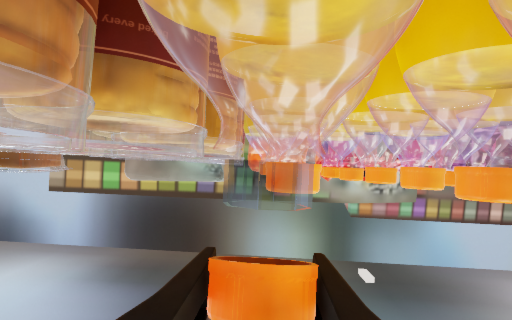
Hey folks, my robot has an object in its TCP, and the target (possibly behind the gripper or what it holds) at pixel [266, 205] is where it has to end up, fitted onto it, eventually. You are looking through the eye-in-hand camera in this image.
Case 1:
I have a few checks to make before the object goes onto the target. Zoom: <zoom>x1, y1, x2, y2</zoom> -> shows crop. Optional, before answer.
<zoom>160, 130, 340, 310</zoom>
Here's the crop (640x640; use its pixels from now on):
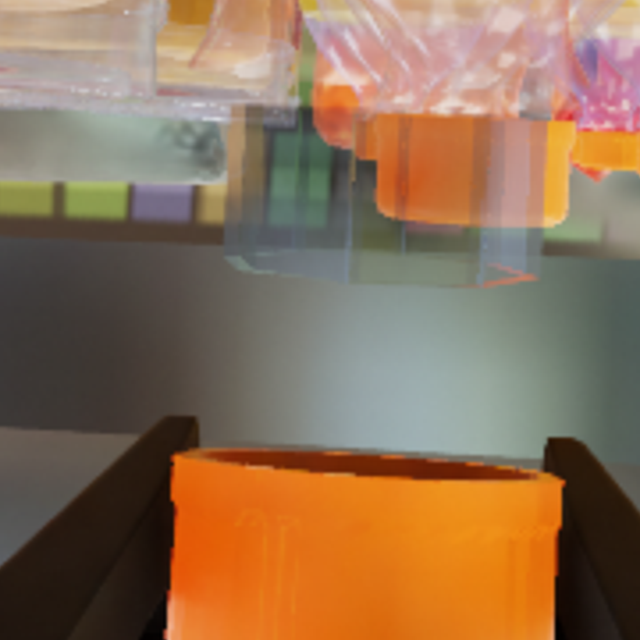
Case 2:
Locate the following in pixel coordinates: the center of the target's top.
(378, 266)
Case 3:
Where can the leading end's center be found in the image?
(368, 464)
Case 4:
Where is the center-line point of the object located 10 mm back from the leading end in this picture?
(361, 594)
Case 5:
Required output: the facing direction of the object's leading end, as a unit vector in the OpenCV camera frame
[0.06, -0.98, 0.21]
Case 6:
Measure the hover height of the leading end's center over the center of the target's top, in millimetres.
16.0 mm
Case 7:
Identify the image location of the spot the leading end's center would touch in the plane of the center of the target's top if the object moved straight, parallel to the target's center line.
(378, 267)
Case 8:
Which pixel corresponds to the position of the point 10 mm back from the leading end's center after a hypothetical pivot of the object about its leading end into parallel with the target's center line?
(362, 588)
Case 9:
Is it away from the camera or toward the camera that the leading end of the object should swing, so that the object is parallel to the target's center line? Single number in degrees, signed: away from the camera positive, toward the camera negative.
-11
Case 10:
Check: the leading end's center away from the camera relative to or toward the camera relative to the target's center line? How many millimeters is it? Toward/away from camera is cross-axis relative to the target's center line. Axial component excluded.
Hard to tell from this view: somewhere between 10.0 mm toward and 2.0 mm away. A closer look or another angle would help.
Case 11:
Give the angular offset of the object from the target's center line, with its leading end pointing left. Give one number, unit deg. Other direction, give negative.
0
